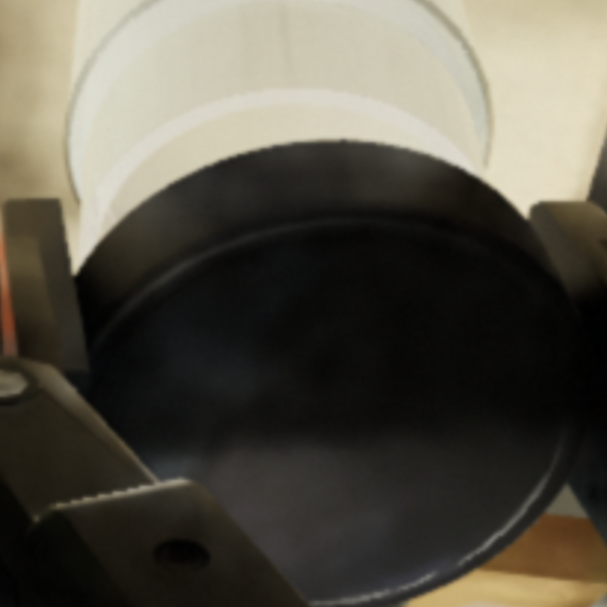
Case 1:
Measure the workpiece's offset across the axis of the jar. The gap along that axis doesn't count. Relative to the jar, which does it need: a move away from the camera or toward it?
toward

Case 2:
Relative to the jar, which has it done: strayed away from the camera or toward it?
away

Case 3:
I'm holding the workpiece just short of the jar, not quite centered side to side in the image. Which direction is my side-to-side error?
Rightward.

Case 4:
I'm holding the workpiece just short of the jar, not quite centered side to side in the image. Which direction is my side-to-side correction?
Leftward.

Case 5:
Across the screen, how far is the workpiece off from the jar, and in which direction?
0.9 mm to the right

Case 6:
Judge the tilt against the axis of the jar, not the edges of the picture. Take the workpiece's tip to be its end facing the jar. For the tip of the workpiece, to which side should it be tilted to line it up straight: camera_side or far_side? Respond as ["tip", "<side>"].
["tip", "camera_side"]

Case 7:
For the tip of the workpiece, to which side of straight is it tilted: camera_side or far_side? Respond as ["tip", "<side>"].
["tip", "far_side"]

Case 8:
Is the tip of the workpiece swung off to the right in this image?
No.
